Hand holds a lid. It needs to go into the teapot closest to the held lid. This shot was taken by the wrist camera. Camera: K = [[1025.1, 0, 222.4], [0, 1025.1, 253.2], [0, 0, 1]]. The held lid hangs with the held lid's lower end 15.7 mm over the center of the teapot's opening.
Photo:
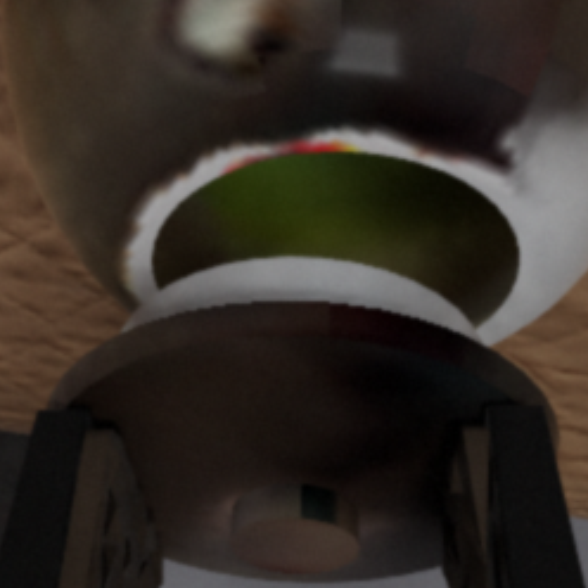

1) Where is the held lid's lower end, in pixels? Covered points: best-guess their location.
(298, 375)
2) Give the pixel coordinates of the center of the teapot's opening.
(332, 274)
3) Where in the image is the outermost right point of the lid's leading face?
(485, 378)
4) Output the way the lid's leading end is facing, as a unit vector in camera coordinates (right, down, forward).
[0.07, -0.76, 0.65]
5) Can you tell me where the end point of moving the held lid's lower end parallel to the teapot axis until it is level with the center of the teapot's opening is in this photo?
(300, 245)
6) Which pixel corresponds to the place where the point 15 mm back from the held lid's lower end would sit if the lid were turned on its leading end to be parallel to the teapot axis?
(296, 524)
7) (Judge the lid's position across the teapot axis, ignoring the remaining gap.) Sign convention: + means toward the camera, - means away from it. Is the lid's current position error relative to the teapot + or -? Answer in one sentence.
The error is +.
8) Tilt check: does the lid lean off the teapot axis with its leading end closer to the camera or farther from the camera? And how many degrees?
Farther, 4°
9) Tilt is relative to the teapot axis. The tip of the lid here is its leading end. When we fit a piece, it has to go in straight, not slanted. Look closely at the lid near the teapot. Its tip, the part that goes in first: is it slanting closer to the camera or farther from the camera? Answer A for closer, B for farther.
B
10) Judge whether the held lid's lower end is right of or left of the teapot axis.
Left
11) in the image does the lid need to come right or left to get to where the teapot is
right
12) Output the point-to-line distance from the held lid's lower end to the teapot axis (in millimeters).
6.2 mm
